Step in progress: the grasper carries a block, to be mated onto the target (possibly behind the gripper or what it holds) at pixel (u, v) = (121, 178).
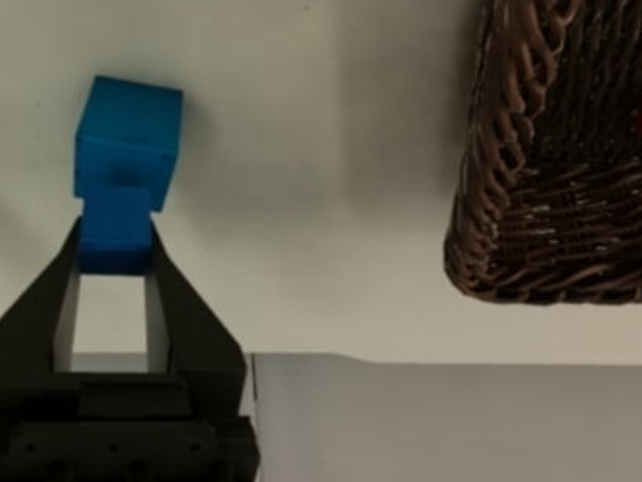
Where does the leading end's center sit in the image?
[115, 204]
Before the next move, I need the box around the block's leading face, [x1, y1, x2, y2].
[84, 183, 149, 223]
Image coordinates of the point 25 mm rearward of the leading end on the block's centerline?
[113, 252]
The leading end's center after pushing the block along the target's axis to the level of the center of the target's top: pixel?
[121, 175]
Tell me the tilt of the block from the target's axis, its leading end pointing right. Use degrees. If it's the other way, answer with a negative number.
-8
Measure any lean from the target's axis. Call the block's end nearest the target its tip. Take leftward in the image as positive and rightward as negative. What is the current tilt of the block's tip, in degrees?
8°
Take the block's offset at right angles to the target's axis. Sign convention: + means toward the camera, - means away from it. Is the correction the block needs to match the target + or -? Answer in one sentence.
The correction is -.
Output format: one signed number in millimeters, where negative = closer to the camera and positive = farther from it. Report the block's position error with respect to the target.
-2
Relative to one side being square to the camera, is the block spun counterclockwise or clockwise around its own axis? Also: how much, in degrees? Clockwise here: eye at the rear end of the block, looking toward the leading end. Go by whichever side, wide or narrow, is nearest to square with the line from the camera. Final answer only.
clockwise, 2°
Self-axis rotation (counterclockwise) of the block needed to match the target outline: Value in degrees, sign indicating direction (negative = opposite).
-2
